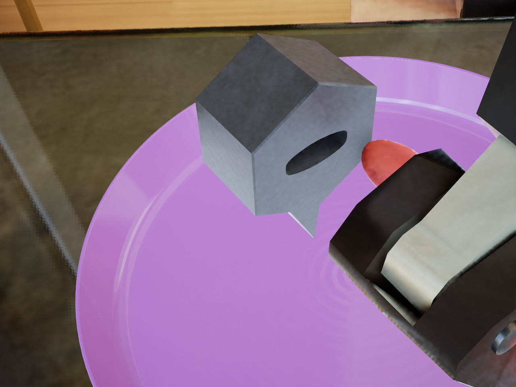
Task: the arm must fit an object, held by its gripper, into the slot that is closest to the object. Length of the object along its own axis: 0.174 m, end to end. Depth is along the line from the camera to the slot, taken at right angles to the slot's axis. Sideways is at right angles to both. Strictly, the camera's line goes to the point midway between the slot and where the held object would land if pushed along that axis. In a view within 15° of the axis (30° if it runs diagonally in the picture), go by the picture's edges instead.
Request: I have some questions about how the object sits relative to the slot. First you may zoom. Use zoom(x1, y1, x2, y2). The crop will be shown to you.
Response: zoom(210, 30, 430, 250)
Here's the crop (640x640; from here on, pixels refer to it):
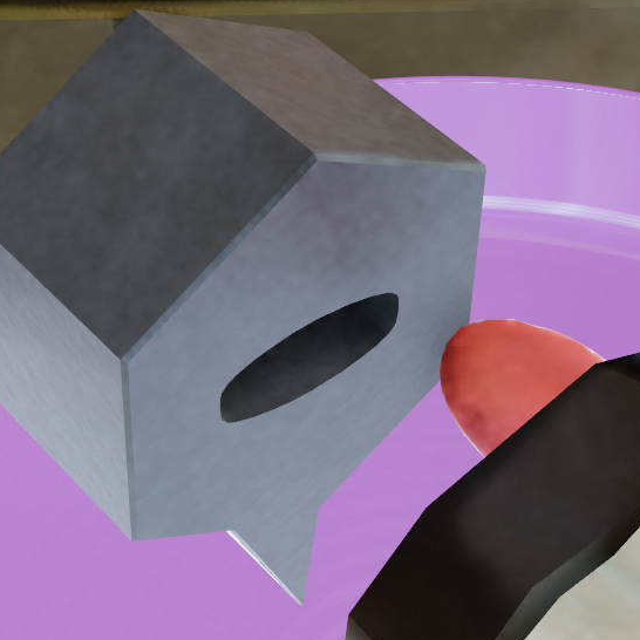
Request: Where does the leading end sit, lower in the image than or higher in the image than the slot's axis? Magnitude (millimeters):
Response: 12.8 mm higher
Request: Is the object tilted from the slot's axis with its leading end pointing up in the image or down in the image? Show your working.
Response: Leading end at [461, 329]
10 mm back along its center line: [523, 388]
If it were straight, that would be at [524, 381]
The difference has a component of 5.4 px down in the image
At about 9.61 px/mm, that's 5.4 / 9.61 = 0.6 mm
Its rear end leans asin(0.6 / 10) = 3° that way, so its leading end points up in the image
Answer: Up
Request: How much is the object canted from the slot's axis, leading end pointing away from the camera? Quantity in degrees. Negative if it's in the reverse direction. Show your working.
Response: If it were straight, the object would be seen about 60° from end-on
It's seen about 64° from end-on
Its rear end leans 64 - 60 = 4° farther from the camera, so its leading end points closer to the camera
Answer: -4
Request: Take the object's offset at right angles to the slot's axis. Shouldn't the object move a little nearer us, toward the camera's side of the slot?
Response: Yes
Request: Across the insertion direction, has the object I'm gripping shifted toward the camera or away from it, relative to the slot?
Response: It has shifted away from the camera.
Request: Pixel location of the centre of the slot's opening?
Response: [311, 357]
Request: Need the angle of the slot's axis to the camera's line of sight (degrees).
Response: 57
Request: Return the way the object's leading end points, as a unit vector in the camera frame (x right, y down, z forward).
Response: [-0.58, -0.65, 0.48]
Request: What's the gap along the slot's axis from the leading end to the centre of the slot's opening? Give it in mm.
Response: 8.7 mm
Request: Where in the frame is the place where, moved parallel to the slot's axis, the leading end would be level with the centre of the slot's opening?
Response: [408, 285]
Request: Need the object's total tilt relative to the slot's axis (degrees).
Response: 6
